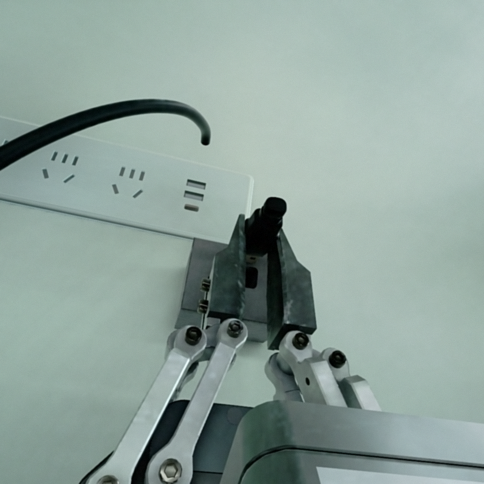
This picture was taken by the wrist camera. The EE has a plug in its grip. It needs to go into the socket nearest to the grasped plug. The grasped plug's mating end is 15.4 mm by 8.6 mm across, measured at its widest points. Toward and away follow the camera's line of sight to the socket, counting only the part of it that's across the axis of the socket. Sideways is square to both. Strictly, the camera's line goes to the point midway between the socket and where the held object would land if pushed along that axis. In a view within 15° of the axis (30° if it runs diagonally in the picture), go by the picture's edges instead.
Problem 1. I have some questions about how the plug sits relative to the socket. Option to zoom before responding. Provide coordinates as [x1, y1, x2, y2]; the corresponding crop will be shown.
[160, 210, 270, 320]
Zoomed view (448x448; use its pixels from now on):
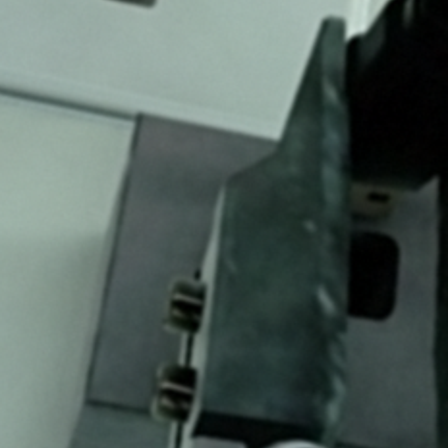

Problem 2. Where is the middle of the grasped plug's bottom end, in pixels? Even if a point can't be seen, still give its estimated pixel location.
(344, 195)

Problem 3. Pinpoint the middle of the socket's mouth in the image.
(325, 266)

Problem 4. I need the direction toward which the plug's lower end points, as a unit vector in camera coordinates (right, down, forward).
[-0.23, 0.42, 0.88]

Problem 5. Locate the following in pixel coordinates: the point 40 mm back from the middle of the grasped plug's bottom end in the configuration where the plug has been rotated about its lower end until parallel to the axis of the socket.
(435, 43)

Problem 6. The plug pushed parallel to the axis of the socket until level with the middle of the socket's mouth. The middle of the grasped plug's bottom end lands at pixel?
(344, 196)

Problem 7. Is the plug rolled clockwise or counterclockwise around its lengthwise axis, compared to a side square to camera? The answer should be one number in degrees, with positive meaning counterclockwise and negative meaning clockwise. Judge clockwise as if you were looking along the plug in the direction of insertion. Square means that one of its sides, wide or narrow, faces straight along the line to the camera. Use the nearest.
25

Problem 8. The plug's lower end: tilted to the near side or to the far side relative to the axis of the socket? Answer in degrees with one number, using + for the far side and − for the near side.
0

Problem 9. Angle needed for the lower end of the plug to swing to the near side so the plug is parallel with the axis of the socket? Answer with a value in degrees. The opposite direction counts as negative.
0

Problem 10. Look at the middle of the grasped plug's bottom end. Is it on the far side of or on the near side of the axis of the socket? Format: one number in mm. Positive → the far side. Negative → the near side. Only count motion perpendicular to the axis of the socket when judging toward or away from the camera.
10

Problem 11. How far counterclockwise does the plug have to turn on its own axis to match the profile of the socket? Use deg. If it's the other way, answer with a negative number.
-3

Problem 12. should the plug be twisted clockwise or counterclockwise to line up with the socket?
clockwise
